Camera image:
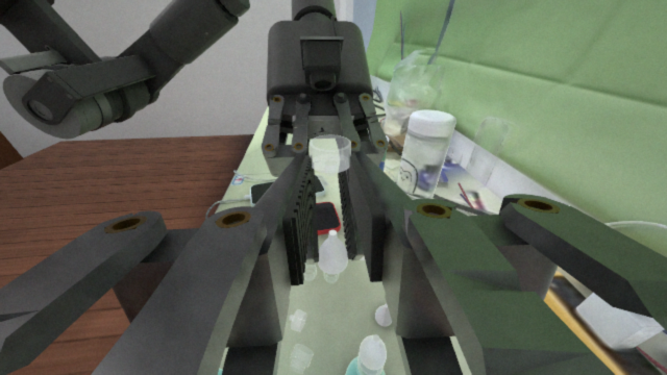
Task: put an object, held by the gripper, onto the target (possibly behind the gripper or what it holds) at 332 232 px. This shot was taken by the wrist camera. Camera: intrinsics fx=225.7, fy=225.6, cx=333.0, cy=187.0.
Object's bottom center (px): (330, 173)
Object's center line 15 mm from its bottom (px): (330, 145)
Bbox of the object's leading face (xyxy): [325, 170, 335, 176]
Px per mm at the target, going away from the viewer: 1.2
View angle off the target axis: 44.6 degrees
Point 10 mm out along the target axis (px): (333, 219)
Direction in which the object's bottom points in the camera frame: [0.00, 0.82, 0.57]
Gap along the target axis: 38 mm
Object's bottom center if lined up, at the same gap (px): (333, 177)
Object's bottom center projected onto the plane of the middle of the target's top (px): (330, 228)

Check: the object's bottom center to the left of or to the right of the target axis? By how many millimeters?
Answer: Left, 1 mm

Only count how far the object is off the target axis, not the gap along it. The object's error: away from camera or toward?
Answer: Away from the camera.

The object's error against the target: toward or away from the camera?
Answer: Away
